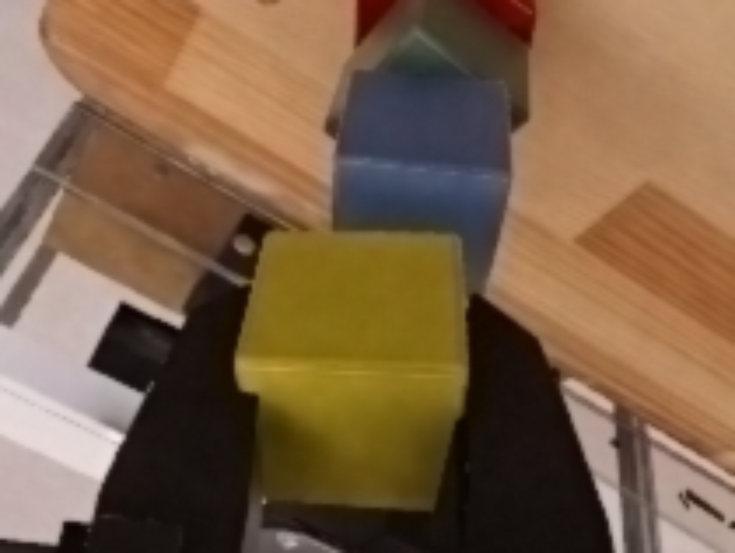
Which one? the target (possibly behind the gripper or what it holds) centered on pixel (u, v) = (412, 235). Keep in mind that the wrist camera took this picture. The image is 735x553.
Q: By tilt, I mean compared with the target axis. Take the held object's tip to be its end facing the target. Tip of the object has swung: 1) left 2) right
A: 1

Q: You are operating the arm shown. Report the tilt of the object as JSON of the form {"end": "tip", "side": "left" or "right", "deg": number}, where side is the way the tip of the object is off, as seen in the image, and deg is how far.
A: {"end": "tip", "side": "left", "deg": 3.8}

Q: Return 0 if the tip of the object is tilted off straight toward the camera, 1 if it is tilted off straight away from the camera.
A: 1

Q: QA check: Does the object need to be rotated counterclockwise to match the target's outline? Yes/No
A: No

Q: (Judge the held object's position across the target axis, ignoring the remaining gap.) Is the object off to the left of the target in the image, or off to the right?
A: It's off to the left.

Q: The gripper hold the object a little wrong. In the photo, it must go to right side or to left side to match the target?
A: Right side
